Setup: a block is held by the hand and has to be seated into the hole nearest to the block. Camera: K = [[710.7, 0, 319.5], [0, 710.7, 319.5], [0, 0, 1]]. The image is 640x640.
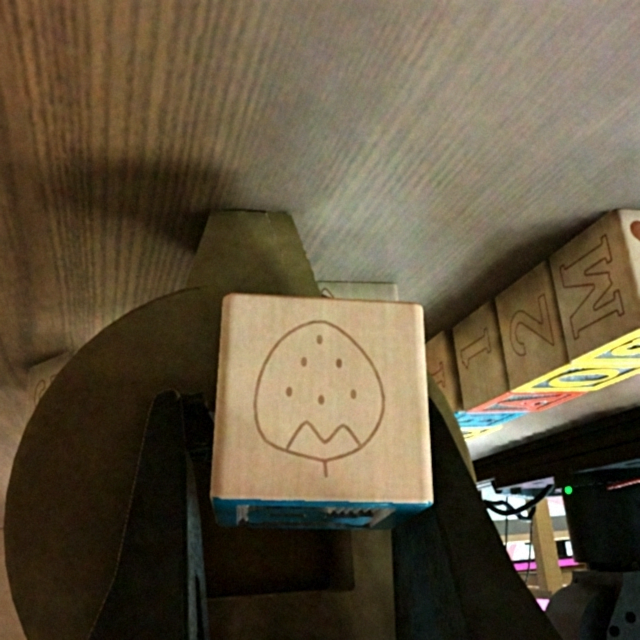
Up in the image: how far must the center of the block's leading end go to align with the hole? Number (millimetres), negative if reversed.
-9.2

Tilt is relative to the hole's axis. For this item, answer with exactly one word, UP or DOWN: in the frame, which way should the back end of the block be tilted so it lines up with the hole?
DOWN

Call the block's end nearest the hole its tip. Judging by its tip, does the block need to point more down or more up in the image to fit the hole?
up

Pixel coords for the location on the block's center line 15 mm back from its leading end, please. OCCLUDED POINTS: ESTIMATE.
[314, 420]

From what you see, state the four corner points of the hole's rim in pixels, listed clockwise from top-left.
[170, 412], [342, 411], [355, 590], [168, 604]

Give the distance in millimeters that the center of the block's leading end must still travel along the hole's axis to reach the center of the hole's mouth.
Unclear from nearly end-on: roughly 0 to 14 mm. A look from the side would help.

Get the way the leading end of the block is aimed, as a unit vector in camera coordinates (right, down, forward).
[-0.11, 0.39, 0.92]

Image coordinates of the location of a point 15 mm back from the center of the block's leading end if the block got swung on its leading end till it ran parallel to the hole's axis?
[328, 425]

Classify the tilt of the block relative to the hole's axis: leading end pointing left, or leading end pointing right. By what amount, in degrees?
8° right

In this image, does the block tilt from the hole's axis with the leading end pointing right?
yes

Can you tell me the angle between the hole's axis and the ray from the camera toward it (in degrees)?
11

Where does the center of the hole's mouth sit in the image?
[261, 500]

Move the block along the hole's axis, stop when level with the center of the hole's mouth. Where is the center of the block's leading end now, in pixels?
[292, 452]

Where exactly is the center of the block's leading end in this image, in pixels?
[306, 441]

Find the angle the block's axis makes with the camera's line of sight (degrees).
14

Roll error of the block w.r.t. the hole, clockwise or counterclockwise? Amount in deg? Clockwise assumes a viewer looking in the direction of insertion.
4° clockwise

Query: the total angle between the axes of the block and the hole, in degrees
9
